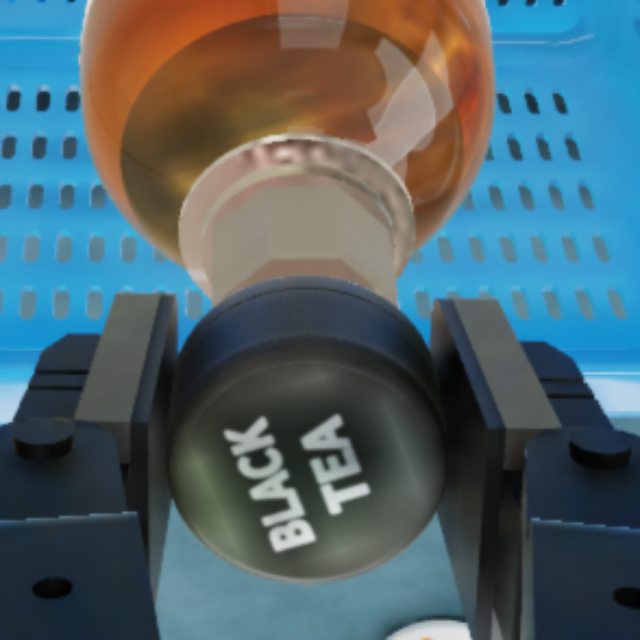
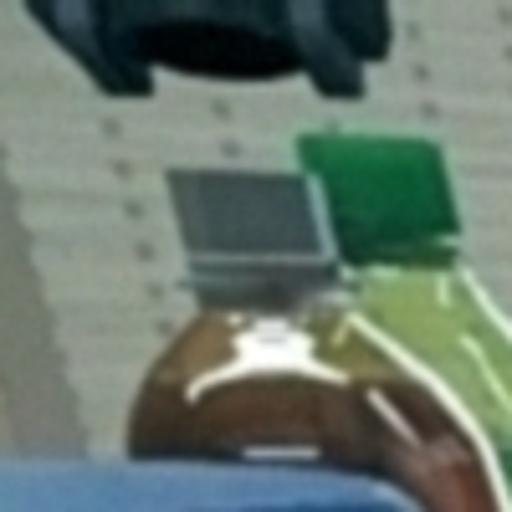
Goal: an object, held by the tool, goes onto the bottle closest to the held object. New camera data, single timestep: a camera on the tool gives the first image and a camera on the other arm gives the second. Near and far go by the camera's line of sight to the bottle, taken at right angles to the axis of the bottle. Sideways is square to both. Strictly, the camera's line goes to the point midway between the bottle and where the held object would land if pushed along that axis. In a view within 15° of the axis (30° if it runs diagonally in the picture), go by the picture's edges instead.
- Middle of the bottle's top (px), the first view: [302, 321]
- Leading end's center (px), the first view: [304, 395]
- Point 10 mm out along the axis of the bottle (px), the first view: [306, 376]
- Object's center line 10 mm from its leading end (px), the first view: [306, 441]
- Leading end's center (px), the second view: [215, 51]
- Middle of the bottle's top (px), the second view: [242, 172]
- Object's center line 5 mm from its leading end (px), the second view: [208, 19]
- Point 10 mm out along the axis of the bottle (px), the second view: [225, 107]
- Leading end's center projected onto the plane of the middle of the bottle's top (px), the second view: [246, 173]
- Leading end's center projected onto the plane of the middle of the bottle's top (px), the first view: [297, 288]
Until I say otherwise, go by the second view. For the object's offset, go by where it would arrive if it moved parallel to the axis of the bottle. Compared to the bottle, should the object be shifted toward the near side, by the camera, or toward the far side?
Toward the near side, 5.4 mm.
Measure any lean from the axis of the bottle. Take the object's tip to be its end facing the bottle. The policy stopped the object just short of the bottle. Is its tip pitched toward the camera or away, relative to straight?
Its tip is pitched toward the camera.
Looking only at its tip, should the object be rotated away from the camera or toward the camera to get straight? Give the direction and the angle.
Away from the camera, 15°
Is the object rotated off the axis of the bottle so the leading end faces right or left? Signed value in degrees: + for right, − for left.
-2
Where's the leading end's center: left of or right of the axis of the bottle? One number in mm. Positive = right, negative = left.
0.6
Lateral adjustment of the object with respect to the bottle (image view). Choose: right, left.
Left
